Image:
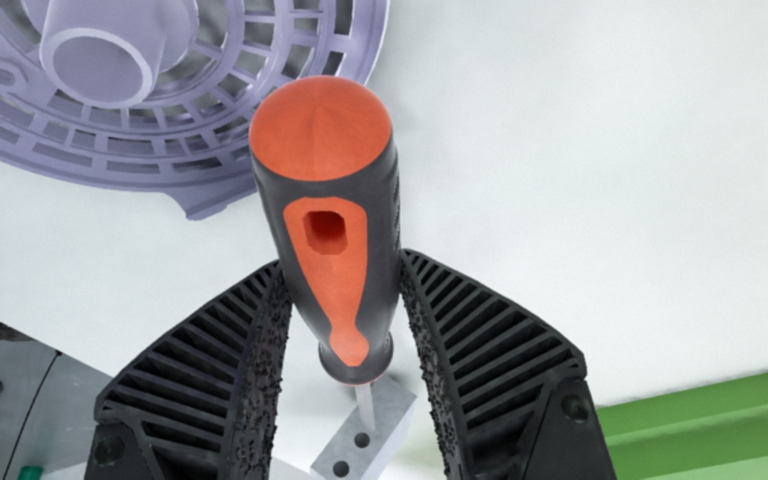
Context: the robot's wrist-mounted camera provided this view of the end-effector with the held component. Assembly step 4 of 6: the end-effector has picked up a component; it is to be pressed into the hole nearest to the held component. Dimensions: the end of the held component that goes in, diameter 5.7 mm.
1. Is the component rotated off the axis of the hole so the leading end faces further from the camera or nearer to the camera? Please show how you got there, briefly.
Leading end at (369, 431)
50 mm back along its center line: (364, 397)
If it were straight, that would be at (377, 380)
The difference has a component of 17.1 px nearer to the camera
At about 2.37 px/mm, that's 17.1 / 2.37 = 7.2 mm
Its back end leans asin(7.2 / 50) = 8° that way, so its leading end points further from the camera
So: Further

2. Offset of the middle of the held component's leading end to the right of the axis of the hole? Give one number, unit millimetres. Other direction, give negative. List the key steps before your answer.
Leading end at (369, 431), hole at (362, 440)
Gap along the axis ≈ 8.0 mm
Pushed straight in, it lands at (368, 438)
Its miss has a component of 6.3 px to the right
Scale that way ≈ 2.11 px/mm
Offset = 6.3 / 2.11 = 3.0 mm
So: +3.0

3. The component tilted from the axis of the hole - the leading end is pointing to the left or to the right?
Right
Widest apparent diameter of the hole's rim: 16 px
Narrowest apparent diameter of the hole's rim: 16 px
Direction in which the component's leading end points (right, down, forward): [0.02, 0.57, 0.82]
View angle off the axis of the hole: 22 degrees
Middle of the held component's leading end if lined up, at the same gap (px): (362, 433)
